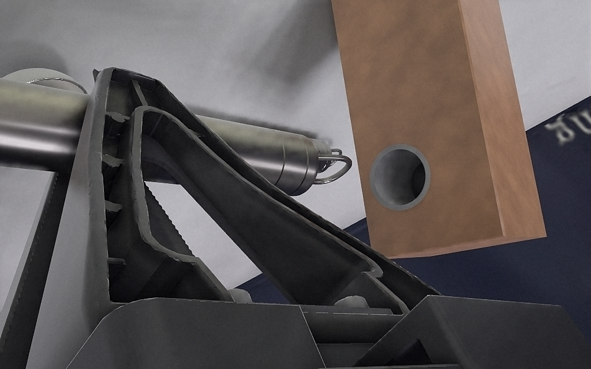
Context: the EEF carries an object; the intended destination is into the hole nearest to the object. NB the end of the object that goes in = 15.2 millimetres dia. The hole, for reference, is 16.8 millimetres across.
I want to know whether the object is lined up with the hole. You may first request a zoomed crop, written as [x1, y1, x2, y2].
[260, 100, 510, 350]
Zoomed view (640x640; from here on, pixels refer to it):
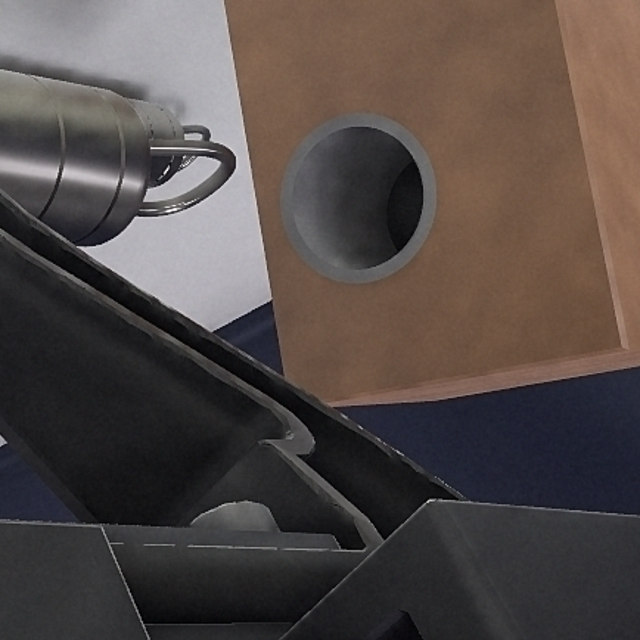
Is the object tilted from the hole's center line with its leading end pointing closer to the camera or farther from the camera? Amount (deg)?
closer, 13 degrees
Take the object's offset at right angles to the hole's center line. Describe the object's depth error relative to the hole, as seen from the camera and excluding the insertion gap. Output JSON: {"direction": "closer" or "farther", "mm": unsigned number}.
{"direction": "farther", "mm": 0.7}
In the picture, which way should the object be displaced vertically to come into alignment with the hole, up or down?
Up
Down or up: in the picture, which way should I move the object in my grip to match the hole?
up
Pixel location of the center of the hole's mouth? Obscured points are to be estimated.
[356, 197]
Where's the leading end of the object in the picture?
[216, 186]
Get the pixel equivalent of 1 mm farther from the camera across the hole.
7.8
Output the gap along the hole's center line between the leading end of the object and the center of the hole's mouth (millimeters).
31.4 mm
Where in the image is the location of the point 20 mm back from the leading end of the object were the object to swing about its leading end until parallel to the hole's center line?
[109, 169]
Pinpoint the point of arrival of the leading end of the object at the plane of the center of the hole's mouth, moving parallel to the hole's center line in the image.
[349, 206]
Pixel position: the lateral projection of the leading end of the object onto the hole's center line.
[223, 176]
